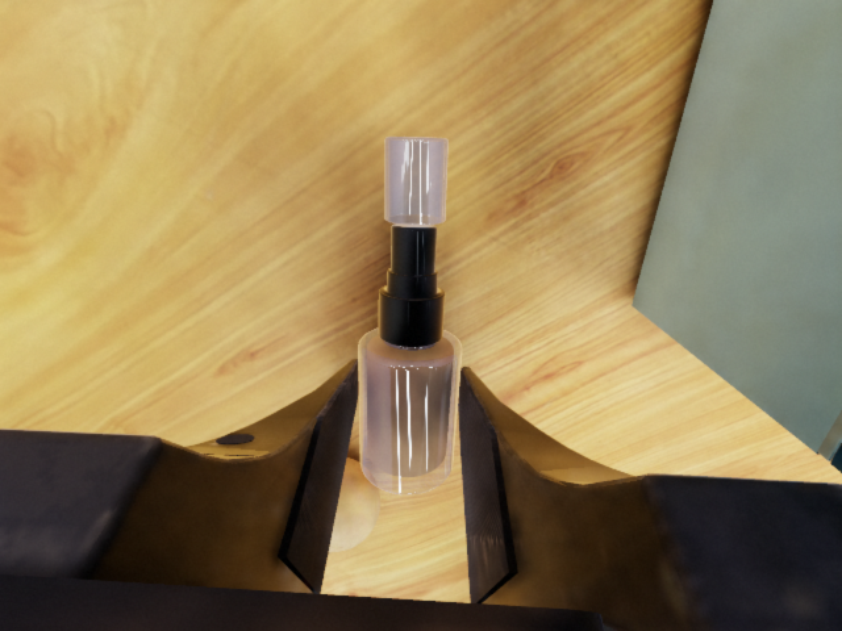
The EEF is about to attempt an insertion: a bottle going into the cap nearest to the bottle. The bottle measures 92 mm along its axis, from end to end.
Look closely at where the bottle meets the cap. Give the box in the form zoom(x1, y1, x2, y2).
zoom(280, 140, 500, 360)
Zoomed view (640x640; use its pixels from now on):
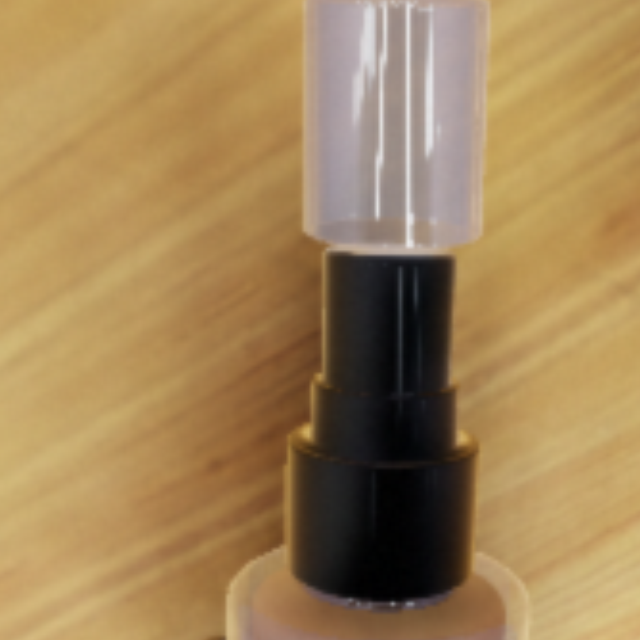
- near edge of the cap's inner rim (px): (392, 248)
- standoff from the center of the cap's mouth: 1.4 mm
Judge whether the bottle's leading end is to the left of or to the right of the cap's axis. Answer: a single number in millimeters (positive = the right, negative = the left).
-0.2
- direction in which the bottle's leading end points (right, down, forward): [0.04, -0.94, -0.33]
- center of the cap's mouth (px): (393, 232)
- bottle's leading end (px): (390, 249)
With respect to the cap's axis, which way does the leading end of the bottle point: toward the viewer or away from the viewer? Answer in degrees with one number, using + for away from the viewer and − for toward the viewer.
5
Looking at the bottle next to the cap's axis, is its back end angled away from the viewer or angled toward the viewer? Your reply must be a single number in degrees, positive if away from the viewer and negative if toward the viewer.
-5
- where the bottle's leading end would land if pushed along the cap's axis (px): (390, 235)
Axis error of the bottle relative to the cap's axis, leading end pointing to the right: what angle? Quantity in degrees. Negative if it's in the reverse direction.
1
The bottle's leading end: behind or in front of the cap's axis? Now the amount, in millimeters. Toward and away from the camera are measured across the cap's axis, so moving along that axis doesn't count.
Can't tell exactly from this view: somewhere between 10.0 mm in front and 0.0 mm. A closer look or another angle would help.
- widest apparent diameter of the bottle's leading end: 135 px
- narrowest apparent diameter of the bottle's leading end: 14 px
